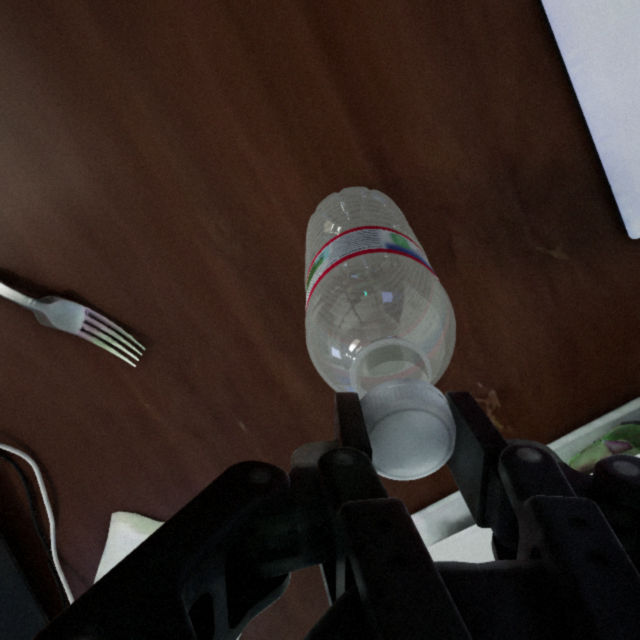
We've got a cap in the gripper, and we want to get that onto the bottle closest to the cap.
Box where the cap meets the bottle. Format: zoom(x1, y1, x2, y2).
zoom(270, 280, 500, 510)
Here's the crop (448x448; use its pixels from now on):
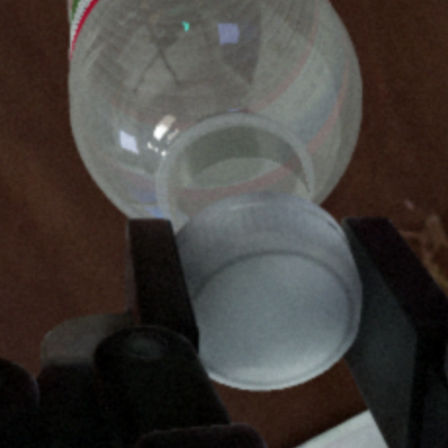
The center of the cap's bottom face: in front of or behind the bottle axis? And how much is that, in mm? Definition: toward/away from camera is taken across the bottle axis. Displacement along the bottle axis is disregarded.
8 mm in front
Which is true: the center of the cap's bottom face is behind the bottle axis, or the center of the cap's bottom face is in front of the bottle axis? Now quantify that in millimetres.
8 mm in front
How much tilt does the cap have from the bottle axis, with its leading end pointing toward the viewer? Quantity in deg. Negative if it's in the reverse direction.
1
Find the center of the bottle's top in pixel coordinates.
(243, 217)
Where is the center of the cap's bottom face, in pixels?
(256, 270)
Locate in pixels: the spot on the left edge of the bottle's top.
(175, 233)
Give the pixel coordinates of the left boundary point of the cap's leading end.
(164, 292)
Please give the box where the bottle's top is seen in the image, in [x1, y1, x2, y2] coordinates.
[173, 156, 312, 275]
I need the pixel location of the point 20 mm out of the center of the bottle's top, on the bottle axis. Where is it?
(259, 284)
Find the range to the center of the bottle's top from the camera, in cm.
19.8 cm
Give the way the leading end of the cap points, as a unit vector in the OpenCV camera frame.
[-0.03, -0.44, 0.90]
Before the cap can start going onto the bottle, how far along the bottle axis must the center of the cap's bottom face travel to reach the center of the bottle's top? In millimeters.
27 mm
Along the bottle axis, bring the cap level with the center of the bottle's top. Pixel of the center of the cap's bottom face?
(233, 179)
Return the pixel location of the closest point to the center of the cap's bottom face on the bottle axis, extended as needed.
(266, 312)
